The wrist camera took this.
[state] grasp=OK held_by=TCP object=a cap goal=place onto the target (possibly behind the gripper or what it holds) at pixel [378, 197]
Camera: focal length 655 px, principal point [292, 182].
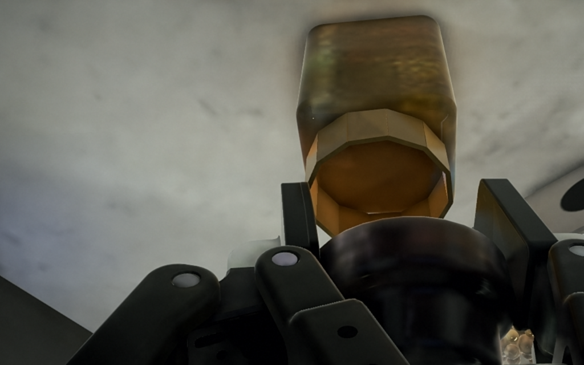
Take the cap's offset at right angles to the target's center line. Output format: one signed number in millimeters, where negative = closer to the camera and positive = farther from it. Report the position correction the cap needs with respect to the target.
-4
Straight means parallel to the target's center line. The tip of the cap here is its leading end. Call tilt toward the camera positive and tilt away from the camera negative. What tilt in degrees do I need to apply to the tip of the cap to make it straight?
-7.4°
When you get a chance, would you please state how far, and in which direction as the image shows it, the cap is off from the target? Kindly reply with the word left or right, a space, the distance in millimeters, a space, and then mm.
right 5 mm
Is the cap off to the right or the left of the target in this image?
The right
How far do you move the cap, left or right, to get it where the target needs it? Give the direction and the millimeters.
5 mm left
